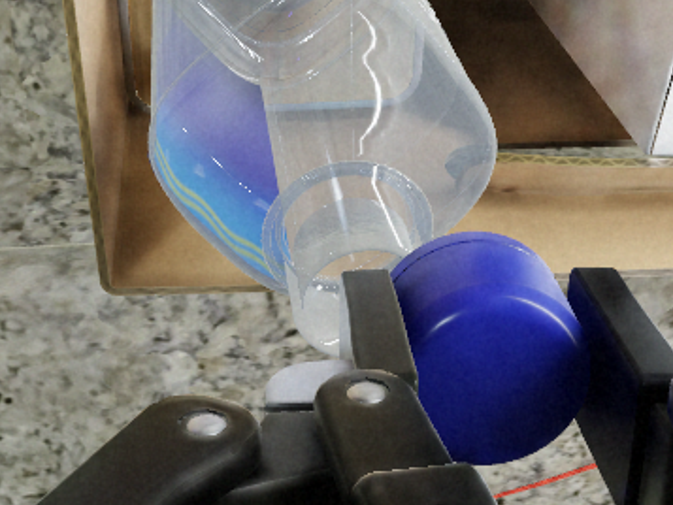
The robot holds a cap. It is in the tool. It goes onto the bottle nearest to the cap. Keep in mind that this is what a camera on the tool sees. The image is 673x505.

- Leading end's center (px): (467, 317)
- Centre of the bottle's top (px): (365, 303)
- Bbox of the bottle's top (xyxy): [292, 242, 438, 359]
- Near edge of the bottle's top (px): (345, 245)
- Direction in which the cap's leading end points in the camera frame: [-0.05, -0.41, 0.91]
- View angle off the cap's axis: 29°
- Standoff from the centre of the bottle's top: 13 mm
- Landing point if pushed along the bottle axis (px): (450, 273)
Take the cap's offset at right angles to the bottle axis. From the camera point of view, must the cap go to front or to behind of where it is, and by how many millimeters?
To behind, 1 mm
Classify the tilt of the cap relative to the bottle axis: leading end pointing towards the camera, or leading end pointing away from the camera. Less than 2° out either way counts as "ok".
Away
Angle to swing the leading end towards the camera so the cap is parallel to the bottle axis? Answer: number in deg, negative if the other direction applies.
12
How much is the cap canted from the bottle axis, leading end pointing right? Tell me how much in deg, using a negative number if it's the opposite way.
1
